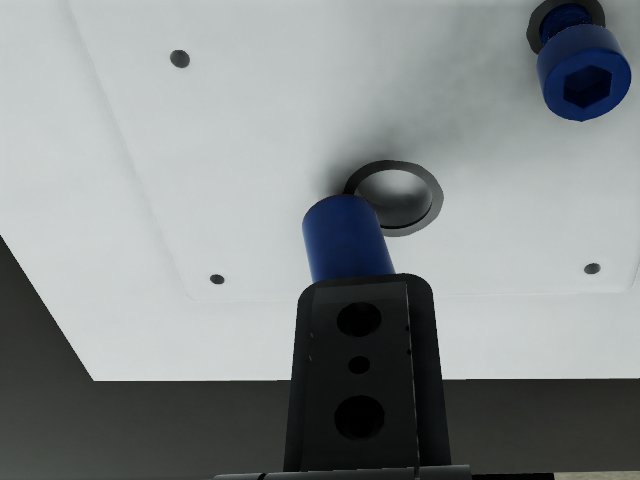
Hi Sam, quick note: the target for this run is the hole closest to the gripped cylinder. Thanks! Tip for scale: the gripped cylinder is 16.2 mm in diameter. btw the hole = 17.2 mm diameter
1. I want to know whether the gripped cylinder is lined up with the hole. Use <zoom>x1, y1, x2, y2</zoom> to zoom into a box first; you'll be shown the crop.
<zoom>160, 60, 470, 370</zoom>
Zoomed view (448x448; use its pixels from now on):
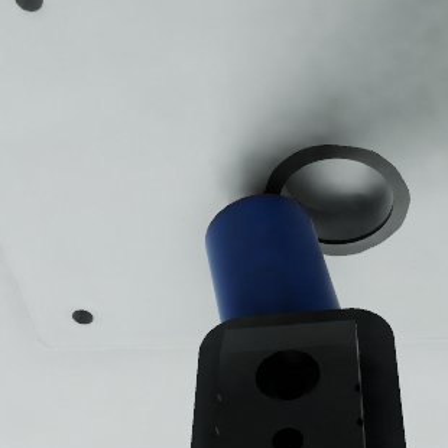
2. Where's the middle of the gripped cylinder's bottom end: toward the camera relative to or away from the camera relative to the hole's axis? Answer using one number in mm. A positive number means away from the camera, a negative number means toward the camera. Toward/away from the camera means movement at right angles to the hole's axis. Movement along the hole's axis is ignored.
1.9
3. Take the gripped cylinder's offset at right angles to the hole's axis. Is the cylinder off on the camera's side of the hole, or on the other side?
the other side
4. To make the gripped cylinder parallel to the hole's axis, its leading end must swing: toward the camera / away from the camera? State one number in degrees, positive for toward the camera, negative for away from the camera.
2
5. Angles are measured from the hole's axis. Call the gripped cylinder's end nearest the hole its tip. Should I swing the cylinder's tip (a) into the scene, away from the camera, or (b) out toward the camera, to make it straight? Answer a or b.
b
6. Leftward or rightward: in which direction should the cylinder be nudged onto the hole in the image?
Rightward
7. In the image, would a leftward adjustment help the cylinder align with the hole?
No
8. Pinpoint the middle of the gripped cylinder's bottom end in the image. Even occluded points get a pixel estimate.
x=258, y=234
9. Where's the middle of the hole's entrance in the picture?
x=336, y=203
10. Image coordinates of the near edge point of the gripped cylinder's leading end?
x=258, y=191
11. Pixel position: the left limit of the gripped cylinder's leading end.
x=204, y=240
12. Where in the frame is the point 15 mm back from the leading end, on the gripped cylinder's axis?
x=277, y=305
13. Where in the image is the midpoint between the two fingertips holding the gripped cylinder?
x=309, y=439
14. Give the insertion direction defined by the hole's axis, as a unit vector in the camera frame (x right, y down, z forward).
[0.08, -0.70, 0.71]
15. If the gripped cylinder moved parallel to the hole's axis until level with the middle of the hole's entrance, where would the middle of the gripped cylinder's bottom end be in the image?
x=260, y=209
